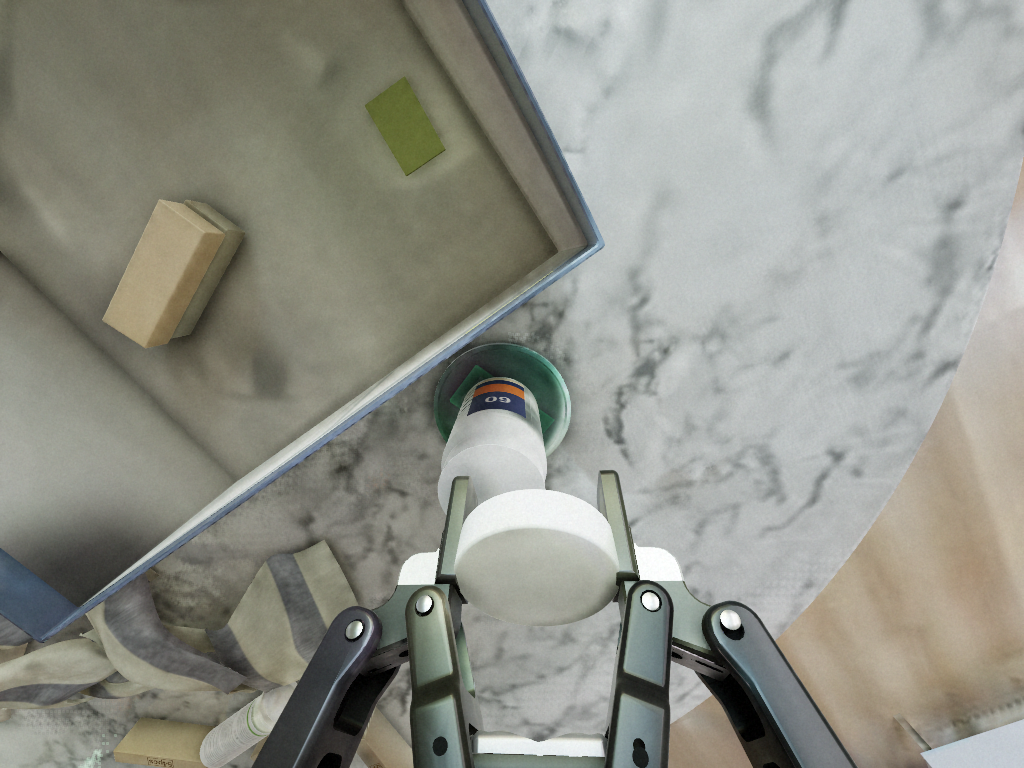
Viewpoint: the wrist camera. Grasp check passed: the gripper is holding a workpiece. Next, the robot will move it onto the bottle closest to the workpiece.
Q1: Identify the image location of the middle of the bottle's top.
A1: [491, 493]
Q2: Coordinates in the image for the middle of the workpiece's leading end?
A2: [536, 544]
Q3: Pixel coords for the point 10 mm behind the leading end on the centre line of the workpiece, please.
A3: [536, 572]
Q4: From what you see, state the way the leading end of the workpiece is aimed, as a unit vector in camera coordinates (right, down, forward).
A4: [0.06, -0.50, 0.86]
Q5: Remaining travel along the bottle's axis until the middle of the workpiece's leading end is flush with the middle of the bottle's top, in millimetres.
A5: 30.5 mm
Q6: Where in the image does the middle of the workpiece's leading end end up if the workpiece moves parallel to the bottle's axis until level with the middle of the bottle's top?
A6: [532, 491]
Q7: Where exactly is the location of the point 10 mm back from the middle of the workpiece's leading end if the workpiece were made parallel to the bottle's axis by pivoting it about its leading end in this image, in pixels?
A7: [538, 566]
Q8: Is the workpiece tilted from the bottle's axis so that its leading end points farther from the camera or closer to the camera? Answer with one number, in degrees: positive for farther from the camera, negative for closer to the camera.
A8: -13
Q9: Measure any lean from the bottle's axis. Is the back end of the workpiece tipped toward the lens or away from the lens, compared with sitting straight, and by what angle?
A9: Away from the lens, 13°
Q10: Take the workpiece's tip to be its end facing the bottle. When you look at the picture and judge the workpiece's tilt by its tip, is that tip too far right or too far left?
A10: The tip is too far right.
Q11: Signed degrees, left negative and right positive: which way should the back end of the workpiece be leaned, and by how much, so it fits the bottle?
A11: +3°
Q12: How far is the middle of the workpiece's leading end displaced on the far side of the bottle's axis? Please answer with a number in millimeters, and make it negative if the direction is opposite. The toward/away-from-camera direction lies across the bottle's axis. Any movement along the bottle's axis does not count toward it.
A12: -0.9
